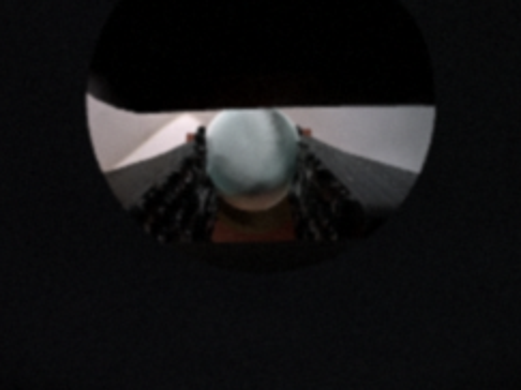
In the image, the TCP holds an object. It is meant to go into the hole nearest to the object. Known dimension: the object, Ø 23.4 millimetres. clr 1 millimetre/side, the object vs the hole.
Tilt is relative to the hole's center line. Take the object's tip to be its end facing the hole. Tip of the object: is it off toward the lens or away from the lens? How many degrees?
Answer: Away from the lens, 14°

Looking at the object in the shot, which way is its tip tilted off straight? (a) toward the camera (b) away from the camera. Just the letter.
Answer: b

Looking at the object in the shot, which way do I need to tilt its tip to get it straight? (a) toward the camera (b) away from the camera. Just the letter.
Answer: a

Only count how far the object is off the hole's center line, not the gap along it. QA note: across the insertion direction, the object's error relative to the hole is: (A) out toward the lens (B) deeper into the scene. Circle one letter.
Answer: B

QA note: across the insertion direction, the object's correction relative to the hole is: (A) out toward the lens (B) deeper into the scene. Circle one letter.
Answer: A

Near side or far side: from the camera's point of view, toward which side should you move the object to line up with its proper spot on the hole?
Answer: Near side
